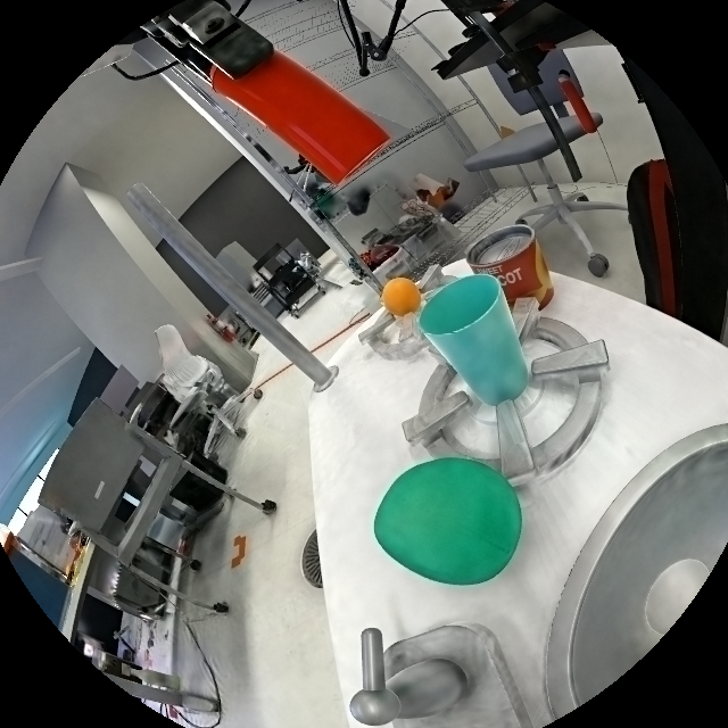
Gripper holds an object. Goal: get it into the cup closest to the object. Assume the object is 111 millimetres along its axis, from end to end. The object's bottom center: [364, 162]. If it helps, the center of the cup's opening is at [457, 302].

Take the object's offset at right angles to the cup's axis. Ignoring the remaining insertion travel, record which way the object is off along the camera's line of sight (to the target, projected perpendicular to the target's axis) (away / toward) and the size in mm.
Away, 10.6 mm
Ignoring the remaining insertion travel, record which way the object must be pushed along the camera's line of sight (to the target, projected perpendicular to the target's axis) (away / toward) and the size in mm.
Toward, 10.6 mm
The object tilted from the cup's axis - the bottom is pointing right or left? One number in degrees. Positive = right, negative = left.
6
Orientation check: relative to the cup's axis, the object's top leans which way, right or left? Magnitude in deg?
6° left
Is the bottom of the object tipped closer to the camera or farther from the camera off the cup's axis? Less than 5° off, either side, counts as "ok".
ok
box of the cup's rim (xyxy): [419, 274, 498, 333]
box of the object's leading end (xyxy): [336, 138, 391, 186]
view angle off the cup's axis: 61°
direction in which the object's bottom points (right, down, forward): [0.69, 0.58, 0.43]
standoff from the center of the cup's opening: 82.1 mm
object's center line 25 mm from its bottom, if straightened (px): [330, 124]
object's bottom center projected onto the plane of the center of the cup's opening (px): [457, 291]
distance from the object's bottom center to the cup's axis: 11.0 mm
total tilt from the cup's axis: 6°
